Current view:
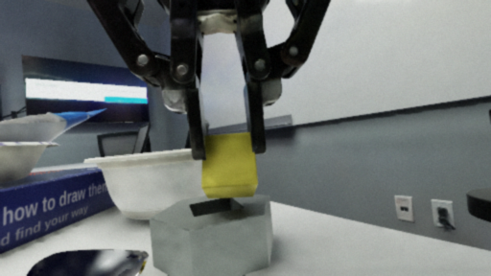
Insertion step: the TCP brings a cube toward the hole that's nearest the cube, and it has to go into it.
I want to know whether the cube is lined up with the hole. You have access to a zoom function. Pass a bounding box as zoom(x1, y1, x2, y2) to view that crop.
zoom(130, 86, 320, 276)
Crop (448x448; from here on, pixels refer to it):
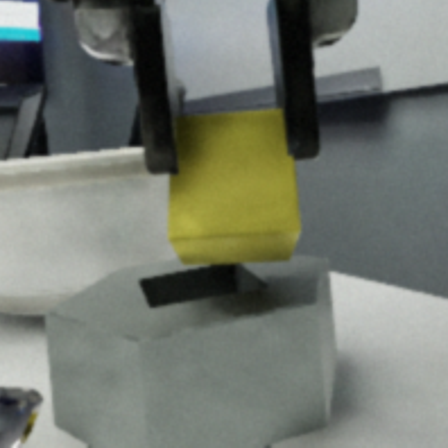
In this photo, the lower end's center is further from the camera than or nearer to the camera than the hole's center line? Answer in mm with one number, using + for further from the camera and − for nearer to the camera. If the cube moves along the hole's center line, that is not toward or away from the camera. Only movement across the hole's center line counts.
-18
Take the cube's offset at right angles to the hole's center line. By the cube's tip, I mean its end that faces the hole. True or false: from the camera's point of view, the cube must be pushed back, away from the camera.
True
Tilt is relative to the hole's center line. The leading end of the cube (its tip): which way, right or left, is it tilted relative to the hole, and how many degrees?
Left, 4°
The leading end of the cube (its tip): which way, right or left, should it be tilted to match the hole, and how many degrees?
Right, 4°
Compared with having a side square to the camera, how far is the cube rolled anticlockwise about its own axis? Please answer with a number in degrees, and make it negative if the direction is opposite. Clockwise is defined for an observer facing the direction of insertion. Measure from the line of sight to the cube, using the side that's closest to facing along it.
-1
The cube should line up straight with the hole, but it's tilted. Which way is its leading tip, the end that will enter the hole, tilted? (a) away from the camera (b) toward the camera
b
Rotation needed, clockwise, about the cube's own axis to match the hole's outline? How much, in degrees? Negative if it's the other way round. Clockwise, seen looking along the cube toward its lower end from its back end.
-16
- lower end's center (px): (236, 251)
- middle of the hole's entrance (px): (199, 281)
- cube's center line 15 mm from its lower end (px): (233, 189)
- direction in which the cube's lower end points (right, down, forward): [0.06, 0.90, -0.43]
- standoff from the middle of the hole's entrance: 10 mm
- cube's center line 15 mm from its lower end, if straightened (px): (229, 186)
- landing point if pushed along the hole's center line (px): (240, 297)
